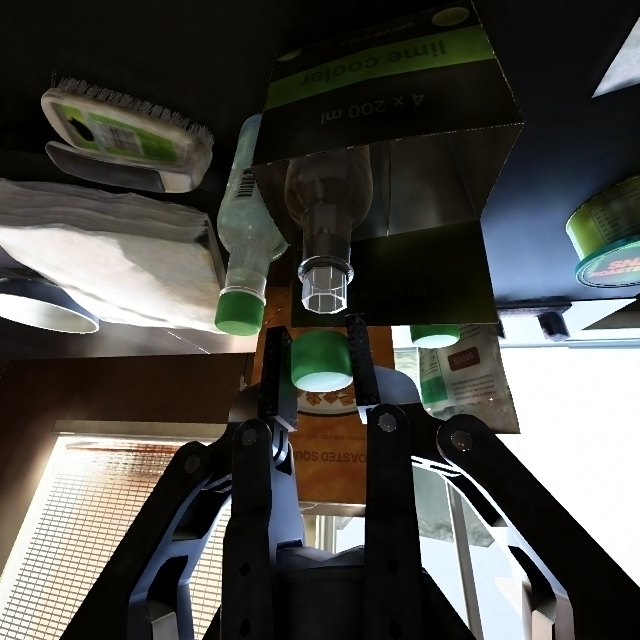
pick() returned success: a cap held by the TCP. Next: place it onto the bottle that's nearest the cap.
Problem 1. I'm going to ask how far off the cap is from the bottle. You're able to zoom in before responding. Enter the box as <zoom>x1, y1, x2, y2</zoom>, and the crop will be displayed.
<zoom>260, 290, 390, 420</zoom>
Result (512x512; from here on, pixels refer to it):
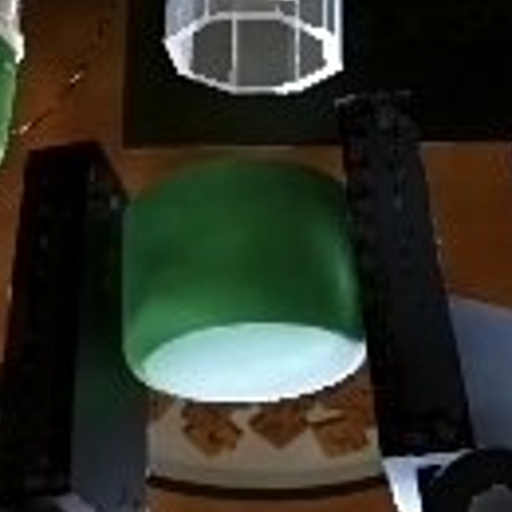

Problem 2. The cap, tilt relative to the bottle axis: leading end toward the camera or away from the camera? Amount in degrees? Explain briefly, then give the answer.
Leading end at (240, 218)
10 mm back along its center line: (245, 301)
If it were straight, that would be at (236, 306)
The difference has a component of 4.0 px toward the camera
At about 2.38 px/mm, that's 4.0 / 2.38 = 1.7 mm
Its rear end leans asin(1.7 / 10) = 10° that way, so its leading end points away from the camera
So: away, 10°

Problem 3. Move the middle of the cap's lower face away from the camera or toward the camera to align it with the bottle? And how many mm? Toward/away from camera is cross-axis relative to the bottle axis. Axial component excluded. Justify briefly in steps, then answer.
Leading end at (240, 218), bottle at (253, 55)
Gap along the axis ≈ 18.1 mm
Pushed straight on, it lands at (245, 72)
Its miss has a component of 17.1 px away from the camera
Scale that way ≈ 3.99 px/mm
Offset = 17.1 / 3.99 = 4.3 mm
So: toward, 4.3 mm

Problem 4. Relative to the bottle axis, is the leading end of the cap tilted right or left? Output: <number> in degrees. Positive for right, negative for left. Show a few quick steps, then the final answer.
Leading end at (240, 218)
10 mm back along its center line: (245, 301)
If it were straight, that would be at (236, 306)
The difference has a component of 8.4 px right
At about 9.42 px/mm, that's 8.4 / 9.42 = 0.9 mm
Its rear end leans asin(0.9 / 10) = 5° that way, so its leading end points left
So: -5

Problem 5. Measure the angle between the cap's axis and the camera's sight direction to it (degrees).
61°

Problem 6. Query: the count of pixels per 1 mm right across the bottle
8.7

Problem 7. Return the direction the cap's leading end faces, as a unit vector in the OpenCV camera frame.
[-0.05, -0.83, 0.56]

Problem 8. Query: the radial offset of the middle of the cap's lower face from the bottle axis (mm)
4.4 mm
